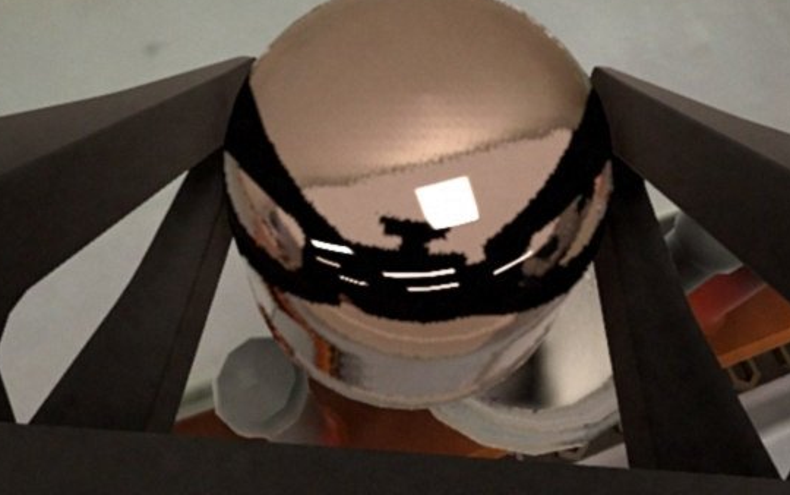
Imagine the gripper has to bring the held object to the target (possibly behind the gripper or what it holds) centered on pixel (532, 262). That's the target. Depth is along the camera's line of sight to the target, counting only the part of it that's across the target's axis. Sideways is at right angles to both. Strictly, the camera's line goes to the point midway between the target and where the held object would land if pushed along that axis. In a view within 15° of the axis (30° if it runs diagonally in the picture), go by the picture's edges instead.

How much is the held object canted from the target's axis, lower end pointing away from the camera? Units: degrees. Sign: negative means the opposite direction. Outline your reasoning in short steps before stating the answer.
Lower end at (410, 225)
30 mm back along its center line: (420, 144)
If it were straight, that would be at (418, 148)
The difference has a component of 4.3 px away from the camera
At about 6.71 px/mm, that's 4.3 / 6.71 = 0.6 mm
Its rear end leans asin(0.6 / 30) = 1° that way, so its lower end points towards the camera
So: -1
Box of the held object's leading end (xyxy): [245, 89, 569, 408]
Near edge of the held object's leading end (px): (343, 395)
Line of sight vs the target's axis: 20°
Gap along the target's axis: 4.4 mm
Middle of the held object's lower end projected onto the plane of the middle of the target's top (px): (409, 233)
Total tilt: 1°
